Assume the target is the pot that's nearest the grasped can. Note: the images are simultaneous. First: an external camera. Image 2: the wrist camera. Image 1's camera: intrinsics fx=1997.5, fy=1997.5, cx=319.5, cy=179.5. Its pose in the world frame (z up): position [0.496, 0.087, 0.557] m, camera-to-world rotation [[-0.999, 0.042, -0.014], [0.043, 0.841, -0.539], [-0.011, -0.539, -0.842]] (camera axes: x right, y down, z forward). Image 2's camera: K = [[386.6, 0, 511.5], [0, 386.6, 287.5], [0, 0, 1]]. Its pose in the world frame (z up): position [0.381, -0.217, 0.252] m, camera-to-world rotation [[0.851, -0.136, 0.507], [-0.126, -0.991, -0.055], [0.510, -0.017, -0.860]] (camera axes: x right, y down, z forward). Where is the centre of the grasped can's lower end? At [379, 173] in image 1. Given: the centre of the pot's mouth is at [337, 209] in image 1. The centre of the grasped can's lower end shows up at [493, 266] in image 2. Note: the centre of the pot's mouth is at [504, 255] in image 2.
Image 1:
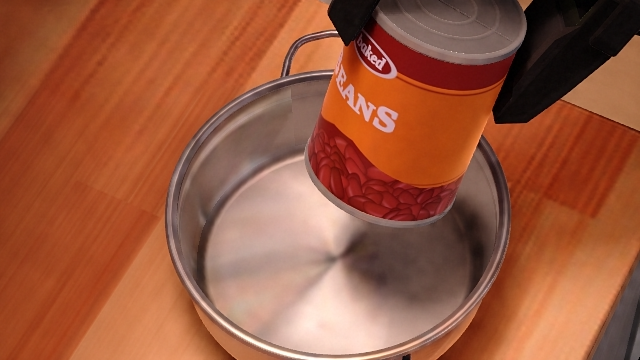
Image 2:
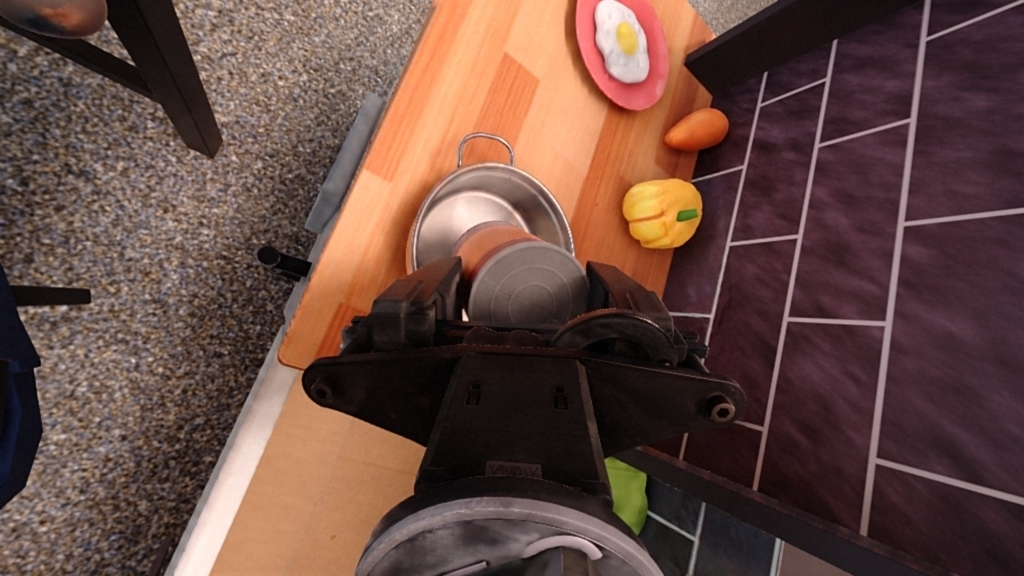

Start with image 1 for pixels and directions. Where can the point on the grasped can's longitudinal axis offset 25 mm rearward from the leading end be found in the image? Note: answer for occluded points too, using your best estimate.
[405, 107]

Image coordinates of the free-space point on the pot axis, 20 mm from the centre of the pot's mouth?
[336, 170]

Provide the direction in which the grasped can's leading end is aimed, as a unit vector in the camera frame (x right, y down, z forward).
[-0.27, 0.73, 0.63]

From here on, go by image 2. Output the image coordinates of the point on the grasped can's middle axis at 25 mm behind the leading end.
[506, 279]

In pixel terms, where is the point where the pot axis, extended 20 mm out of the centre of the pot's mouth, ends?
[524, 252]

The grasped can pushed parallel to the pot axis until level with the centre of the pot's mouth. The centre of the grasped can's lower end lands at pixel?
[484, 267]

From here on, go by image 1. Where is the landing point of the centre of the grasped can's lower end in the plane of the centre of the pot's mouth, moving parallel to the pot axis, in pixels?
[379, 193]

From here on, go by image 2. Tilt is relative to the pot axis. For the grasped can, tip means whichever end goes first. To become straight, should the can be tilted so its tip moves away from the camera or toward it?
It should be tilted so its tip moves toward the camera.

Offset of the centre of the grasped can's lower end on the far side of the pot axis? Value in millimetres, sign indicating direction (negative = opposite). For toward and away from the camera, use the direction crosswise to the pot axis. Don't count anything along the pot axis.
-12.5

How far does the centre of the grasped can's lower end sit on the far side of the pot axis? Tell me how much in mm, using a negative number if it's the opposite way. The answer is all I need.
-12.5

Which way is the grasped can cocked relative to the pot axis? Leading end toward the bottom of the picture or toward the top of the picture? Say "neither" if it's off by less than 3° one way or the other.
Up

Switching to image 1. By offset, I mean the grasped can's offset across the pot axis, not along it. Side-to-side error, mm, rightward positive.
12.0 mm

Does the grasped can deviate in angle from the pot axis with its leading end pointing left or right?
Left
